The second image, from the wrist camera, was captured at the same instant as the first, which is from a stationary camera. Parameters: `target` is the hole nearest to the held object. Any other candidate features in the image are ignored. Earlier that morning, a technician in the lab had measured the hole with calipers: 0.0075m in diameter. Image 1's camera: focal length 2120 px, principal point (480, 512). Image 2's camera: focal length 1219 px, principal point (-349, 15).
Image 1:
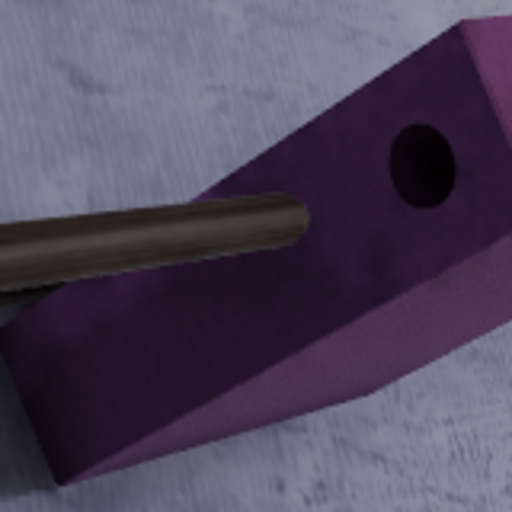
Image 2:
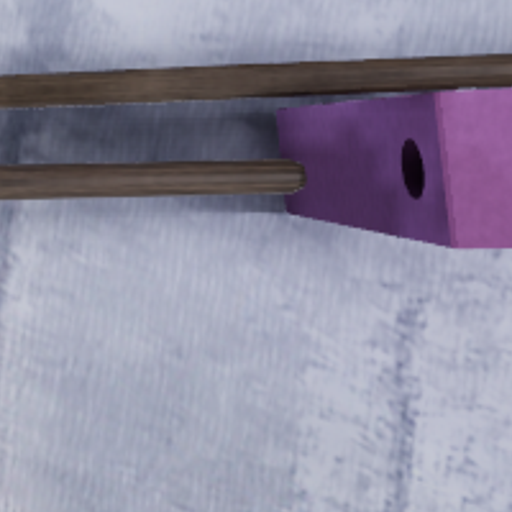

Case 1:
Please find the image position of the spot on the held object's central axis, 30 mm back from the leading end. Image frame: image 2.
(65, 180)
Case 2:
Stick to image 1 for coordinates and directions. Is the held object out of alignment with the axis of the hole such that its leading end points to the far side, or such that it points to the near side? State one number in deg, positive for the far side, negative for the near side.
4
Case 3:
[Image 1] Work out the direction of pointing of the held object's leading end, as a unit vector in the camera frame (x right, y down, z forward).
[0.56, -0.20, 0.81]
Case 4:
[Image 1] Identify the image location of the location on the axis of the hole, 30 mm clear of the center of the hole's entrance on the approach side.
(181, 208)
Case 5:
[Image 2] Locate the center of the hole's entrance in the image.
(412, 168)
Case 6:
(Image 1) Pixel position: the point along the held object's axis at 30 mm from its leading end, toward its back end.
(43, 251)
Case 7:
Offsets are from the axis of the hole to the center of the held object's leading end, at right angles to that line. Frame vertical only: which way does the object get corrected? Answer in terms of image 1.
Toward the top
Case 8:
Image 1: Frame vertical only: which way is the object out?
Toward the bottom
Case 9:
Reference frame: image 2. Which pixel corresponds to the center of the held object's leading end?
(301, 175)
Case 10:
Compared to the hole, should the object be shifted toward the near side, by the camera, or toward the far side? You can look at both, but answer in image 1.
Toward the near side, 6 mm.
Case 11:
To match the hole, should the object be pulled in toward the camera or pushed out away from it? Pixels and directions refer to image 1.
Pulled in
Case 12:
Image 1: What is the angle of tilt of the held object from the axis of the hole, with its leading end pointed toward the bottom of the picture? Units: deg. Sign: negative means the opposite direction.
2
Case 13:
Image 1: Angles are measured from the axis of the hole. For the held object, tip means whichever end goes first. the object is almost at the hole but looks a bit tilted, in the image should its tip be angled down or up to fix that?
its tip should be angled up.
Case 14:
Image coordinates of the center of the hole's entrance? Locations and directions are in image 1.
(421, 166)
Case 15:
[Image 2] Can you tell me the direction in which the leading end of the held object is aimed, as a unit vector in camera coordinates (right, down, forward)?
[0.99, -0.05, -0.16]
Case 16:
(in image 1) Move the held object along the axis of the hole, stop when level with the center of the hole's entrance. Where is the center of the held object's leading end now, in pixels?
(376, 202)
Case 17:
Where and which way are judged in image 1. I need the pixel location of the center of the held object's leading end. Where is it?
(294, 217)
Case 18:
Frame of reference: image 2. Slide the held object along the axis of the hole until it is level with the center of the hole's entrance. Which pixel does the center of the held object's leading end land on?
(394, 172)
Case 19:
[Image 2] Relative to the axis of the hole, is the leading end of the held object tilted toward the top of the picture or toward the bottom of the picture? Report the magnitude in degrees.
Down, 1°
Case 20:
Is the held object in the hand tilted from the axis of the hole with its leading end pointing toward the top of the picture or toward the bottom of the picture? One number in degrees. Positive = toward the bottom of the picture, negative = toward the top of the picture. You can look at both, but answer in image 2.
1
